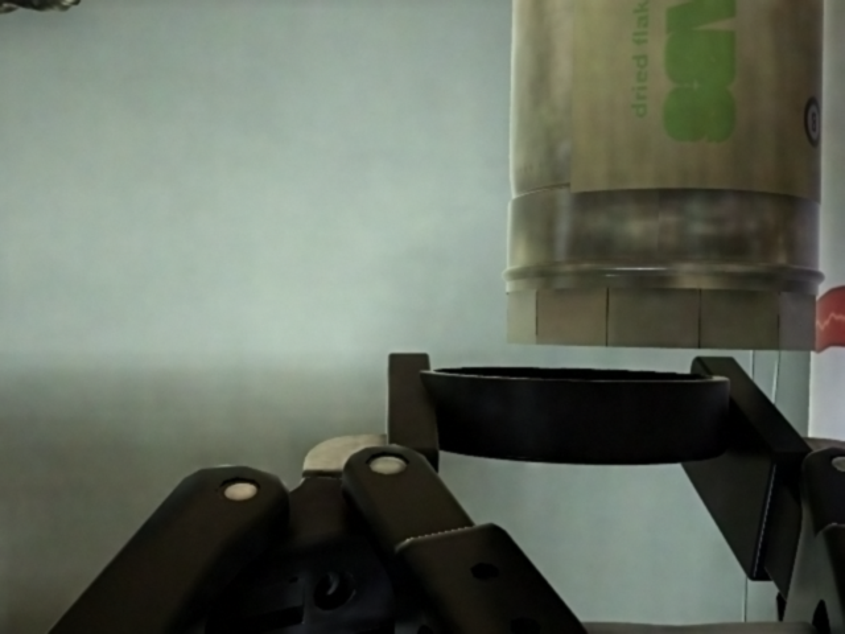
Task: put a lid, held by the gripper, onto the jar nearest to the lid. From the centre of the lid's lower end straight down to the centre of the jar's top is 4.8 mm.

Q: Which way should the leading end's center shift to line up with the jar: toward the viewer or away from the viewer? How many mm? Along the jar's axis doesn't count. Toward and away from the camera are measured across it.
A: Hard to tell from this view: probably between 24 mm toward and 6 mm toward. I'd look again from closer, or from another side.
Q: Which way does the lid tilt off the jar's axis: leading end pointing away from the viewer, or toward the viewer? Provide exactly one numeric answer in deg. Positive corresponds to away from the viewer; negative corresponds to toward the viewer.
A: 0
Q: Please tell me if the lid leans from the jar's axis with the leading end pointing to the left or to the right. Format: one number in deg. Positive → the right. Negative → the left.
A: 0
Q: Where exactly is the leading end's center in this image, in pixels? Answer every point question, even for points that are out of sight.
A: [570, 373]
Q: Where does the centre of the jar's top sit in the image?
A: [655, 346]
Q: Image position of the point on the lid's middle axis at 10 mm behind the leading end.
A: [569, 433]
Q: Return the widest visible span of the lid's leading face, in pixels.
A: 310
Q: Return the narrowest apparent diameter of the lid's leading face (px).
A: 13
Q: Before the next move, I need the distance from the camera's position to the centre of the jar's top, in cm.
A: 14.8 cm
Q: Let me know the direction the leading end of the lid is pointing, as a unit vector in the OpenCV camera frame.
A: [0.02, -1.00, 0.01]
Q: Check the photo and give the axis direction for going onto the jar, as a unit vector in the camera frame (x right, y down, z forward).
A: [0.02, -1.00, 0.02]
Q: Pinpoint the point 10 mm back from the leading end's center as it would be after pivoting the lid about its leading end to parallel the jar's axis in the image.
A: [569, 433]
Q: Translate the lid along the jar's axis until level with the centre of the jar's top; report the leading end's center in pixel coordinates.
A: [570, 344]
